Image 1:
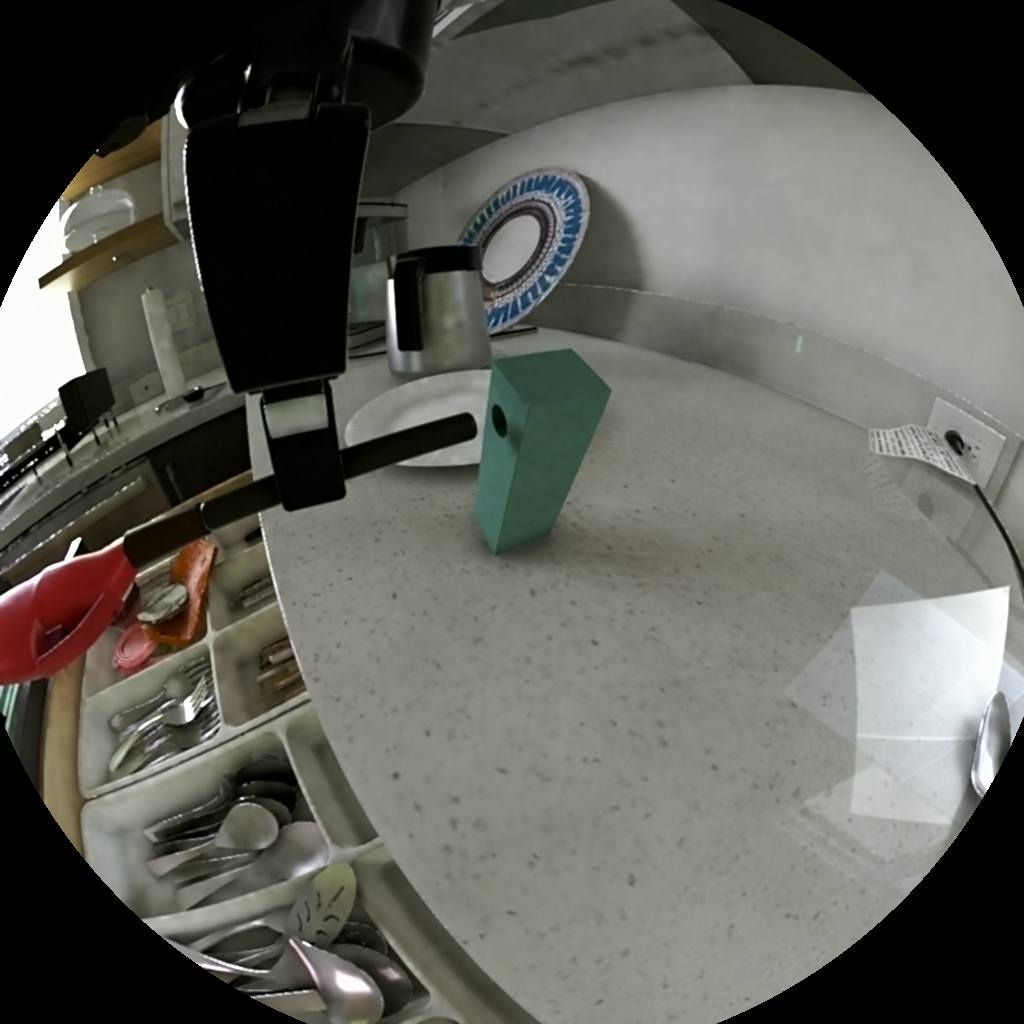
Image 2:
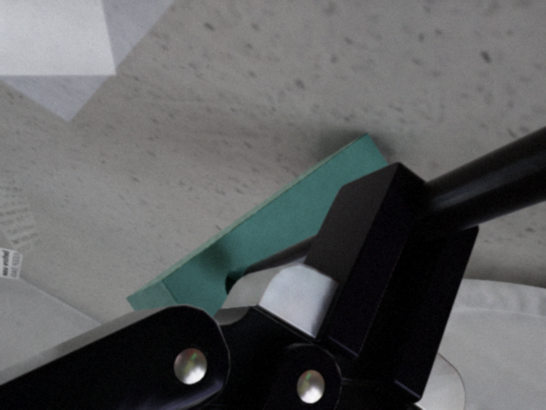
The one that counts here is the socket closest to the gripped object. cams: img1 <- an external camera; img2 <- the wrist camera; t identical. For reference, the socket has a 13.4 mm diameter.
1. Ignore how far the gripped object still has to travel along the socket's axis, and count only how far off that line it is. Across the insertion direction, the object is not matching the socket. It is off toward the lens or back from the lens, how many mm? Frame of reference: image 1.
Toward the lens, 2.1 mm.
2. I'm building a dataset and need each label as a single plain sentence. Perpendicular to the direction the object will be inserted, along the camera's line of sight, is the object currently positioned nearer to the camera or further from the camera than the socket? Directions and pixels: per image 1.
It is positioned nearer to the camera.
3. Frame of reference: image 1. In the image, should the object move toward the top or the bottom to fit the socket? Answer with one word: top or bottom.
bottom
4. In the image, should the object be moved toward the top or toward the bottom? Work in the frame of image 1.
Bottom
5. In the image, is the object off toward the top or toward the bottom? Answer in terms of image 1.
Top
